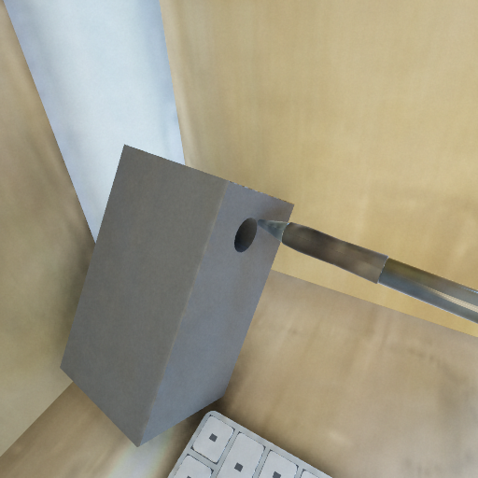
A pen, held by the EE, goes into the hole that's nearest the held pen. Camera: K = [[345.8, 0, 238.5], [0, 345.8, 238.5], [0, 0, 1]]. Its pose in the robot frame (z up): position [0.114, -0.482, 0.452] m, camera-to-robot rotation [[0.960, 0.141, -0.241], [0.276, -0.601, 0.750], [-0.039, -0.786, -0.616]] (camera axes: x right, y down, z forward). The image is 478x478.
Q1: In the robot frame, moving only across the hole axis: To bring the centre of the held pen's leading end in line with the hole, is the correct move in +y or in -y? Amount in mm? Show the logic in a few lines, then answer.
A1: Move down in the image ≈ 6.9 mm, along [-0.25, -0.63, -0.74]
Move away from the camera ≈ -1.6 mm, along [0.27, 0.68, -0.68]
y: 6.9 × -0.63 + -1.6 × 0.68 = -5.4 mm
Final answer: 5.4 mm -y

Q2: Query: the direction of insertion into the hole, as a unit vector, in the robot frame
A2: [-0.93, 0.37, 0.00]

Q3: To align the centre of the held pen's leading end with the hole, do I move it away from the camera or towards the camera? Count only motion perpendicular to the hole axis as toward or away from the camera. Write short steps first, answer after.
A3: Leading end at (258, 221), hole at (246, 235)
Gap along the axis ≈ 2.0 mm
Pushed straight in, it lands at (254, 220)
Its miss has a component of 2.0 px away from the camera
Scale that way ≈ 1.2 px/mm
Offset = 2.0 / 1.2 = 1.7 mm
Final answer: Towards

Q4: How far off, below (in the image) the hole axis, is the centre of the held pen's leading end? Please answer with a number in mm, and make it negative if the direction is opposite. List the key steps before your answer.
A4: Leading end at (258, 221), hole at (246, 235)
Gap along the axis ≈ 2.0 mm
Pushed straight in, it lands at (254, 220)
Its miss has a component of 17.0 px up in the image
Scale that way ≈ 2.46 px/mm
Offset = 17.0 / 2.46 = 6.9 mm
Final answer: -6.9

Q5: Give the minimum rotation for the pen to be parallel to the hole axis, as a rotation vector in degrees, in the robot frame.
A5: [-1, -2, -4]
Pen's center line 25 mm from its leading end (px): (315, 243)
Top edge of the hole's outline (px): (253, 217)
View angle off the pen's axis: 66°
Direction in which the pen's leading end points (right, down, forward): [-0.83, -0.35, 0.43]
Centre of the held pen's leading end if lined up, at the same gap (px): (250, 237)
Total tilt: 5°
